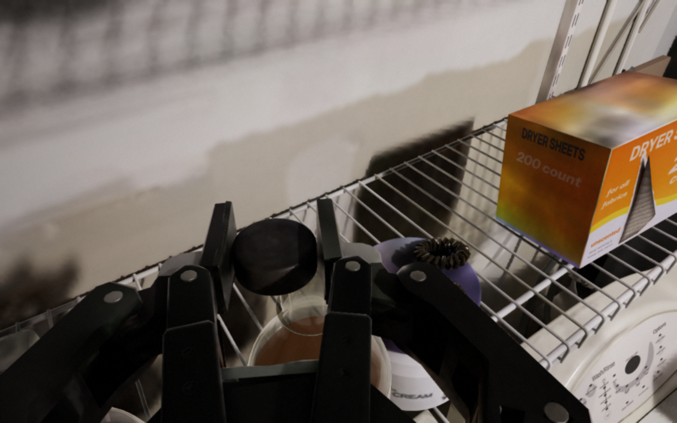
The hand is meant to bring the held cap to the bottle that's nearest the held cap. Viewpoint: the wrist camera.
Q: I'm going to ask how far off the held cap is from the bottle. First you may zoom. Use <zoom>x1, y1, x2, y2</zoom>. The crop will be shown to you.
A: <zoom>150, 170, 340, 360</zoom>
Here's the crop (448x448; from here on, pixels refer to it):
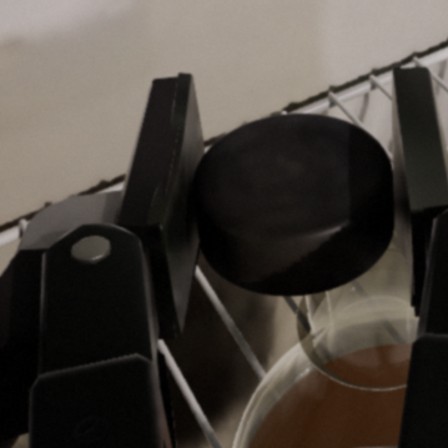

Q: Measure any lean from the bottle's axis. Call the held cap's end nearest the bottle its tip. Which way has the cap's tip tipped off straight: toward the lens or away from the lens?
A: Toward the lens, by 3.1°.
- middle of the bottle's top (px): (377, 266)
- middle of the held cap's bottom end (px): (297, 225)
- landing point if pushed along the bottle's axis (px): (304, 269)
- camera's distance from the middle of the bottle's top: 16.5 cm
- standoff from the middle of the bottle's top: 10.4 mm
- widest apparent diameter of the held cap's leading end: 195 px
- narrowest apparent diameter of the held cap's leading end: 133 px
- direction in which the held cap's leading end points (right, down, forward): [-0.03, 0.81, 0.59]

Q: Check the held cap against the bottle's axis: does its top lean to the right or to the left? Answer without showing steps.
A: right

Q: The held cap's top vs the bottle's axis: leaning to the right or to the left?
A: right
